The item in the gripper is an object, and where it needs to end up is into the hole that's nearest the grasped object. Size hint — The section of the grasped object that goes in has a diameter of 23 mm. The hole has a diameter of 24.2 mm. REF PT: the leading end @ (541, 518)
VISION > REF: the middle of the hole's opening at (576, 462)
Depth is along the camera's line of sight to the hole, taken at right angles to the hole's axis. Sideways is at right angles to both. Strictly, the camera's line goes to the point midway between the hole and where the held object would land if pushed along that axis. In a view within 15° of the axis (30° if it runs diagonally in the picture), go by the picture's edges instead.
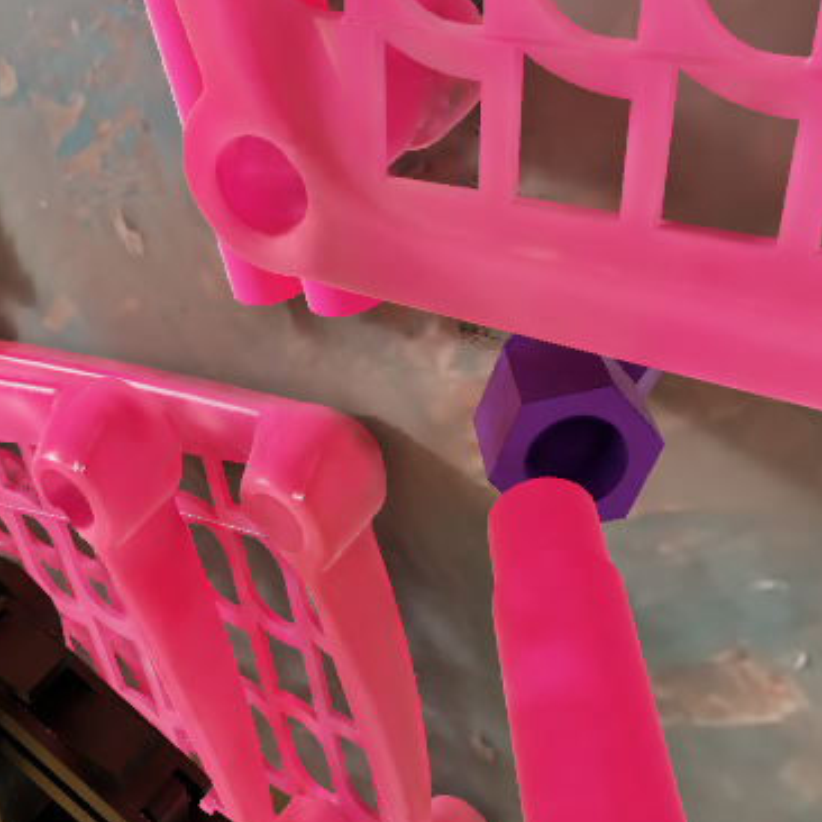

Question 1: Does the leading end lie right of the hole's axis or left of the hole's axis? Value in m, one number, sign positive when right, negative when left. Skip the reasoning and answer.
-0.0110
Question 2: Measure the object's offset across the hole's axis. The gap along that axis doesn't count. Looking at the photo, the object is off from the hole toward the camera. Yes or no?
Yes
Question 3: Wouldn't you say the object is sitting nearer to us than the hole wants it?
Yes
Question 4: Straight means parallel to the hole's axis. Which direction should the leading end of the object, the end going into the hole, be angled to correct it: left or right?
left
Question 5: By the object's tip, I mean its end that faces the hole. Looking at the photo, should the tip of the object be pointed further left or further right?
It should be pointed further left.
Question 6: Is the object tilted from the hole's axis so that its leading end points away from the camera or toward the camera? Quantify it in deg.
Toward, 8°
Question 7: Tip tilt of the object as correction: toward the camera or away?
As correction, the tip should be tilted 8° away from the camera.
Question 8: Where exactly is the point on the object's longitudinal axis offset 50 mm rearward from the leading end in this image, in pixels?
(576, 692)
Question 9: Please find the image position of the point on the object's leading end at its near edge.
(526, 478)
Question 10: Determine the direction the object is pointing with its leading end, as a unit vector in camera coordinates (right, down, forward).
[0.00, -0.70, 0.71]
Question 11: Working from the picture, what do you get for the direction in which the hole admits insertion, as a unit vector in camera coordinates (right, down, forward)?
[-0.01, -0.59, 0.81]
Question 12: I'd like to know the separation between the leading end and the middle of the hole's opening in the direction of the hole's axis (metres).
0.0330 m
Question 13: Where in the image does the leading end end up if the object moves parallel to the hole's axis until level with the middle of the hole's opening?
(518, 445)
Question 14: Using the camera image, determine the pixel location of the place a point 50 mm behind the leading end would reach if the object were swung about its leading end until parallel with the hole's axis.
(584, 661)
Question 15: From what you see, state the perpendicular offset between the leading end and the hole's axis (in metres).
0.0146 m
